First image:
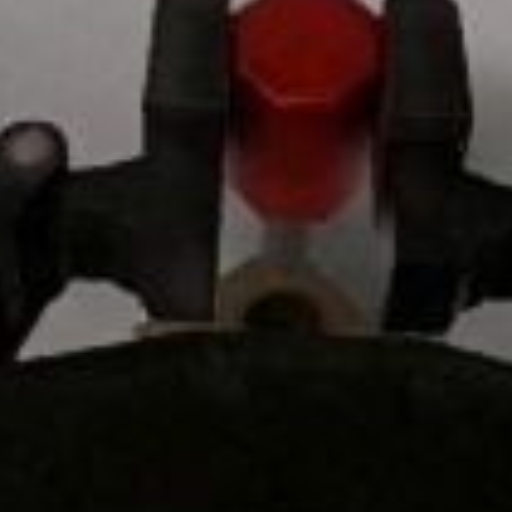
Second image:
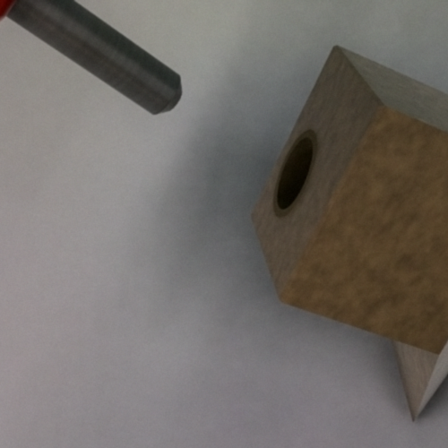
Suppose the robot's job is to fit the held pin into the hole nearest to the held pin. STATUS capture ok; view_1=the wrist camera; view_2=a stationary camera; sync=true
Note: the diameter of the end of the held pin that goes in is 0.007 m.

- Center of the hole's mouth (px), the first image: (282, 323)
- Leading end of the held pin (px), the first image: (284, 256)
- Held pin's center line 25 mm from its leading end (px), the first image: (293, 173)
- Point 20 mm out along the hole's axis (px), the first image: (278, 240)
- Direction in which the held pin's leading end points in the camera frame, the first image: [0.00, 0.49, 0.87]
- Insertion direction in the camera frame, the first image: [0.07, 0.69, 0.72]
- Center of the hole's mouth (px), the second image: (294, 173)
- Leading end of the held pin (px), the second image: (174, 100)
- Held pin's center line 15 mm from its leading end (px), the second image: (88, 41)
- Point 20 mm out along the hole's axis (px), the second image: (176, 127)
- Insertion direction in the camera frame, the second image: [0.88, 0.31, 0.36]
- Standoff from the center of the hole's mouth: 22.5 mm
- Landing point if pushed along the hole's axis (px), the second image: (309, 154)
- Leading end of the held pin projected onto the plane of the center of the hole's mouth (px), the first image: (288, 350)
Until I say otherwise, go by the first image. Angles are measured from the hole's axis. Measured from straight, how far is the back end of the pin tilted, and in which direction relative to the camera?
15°, toward the camera
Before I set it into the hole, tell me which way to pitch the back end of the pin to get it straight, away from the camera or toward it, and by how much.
Away from the camera by 15°
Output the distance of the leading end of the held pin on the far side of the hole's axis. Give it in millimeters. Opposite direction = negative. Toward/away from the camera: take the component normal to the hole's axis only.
-4.9
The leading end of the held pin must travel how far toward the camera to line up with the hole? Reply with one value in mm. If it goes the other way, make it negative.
-4.9
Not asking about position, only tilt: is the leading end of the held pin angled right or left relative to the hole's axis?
Left
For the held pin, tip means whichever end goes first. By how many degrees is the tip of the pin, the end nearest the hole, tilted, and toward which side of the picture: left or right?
4° to the left
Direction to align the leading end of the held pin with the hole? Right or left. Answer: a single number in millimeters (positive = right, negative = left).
-0.7
